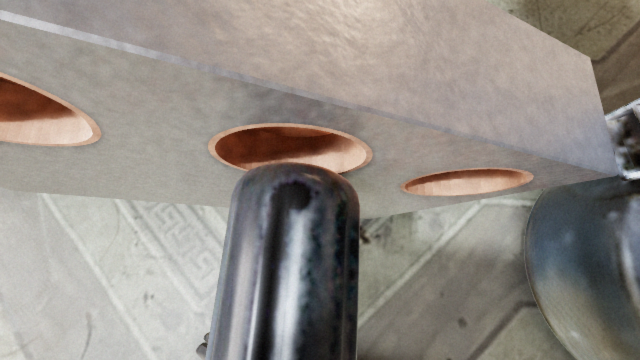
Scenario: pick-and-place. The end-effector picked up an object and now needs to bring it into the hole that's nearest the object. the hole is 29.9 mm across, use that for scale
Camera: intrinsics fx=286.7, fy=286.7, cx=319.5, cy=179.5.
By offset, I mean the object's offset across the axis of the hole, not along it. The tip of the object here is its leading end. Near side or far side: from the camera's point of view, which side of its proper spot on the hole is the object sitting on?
Far side
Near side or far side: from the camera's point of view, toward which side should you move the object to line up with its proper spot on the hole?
Near side
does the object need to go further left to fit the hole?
yes
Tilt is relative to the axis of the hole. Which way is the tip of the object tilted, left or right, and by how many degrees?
Right, 4 degrees
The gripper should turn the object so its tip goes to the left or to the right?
So the tip goes to the left.
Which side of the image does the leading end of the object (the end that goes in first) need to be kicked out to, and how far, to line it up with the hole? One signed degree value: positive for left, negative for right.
4°
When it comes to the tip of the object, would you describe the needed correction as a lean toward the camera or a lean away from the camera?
Toward
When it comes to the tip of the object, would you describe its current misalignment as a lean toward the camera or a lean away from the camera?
Away
